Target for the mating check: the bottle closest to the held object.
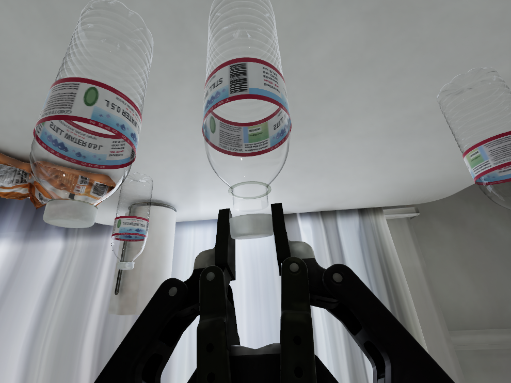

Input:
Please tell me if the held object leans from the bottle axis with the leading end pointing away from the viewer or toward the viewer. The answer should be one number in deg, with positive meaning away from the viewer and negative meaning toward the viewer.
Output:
-6
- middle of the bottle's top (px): (250, 206)
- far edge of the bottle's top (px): (251, 211)
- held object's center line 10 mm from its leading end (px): (252, 234)
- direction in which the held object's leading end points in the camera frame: [-0.09, -0.95, 0.28]
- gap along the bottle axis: 7.1 mm
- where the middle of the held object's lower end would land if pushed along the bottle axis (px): (250, 207)
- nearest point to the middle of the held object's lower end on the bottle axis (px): (251, 217)
